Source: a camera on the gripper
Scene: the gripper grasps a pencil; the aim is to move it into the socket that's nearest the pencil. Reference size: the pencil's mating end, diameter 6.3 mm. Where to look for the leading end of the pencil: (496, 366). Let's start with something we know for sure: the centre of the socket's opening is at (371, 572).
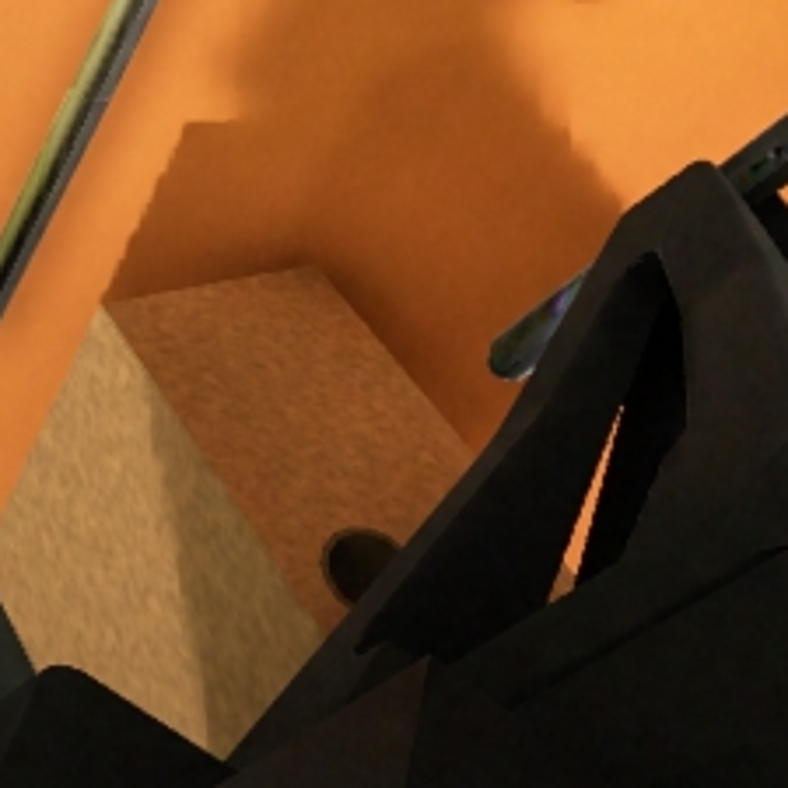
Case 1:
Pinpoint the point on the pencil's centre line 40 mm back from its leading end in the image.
(728, 192)
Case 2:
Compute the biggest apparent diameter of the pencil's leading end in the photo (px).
43 px
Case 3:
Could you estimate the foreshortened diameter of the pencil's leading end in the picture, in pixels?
24 px
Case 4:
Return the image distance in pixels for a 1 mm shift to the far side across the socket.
6.0
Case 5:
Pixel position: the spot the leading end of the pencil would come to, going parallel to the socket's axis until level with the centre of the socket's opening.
(396, 555)
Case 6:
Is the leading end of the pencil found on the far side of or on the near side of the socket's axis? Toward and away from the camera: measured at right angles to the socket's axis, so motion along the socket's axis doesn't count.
Far side
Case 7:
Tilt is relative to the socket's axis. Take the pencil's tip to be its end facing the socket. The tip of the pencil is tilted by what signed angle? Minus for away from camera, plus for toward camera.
-5°
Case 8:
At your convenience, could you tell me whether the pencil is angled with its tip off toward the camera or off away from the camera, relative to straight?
Away
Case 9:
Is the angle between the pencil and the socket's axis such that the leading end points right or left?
Left
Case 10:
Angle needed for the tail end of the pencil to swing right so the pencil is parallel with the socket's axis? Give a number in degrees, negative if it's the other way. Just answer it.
-21
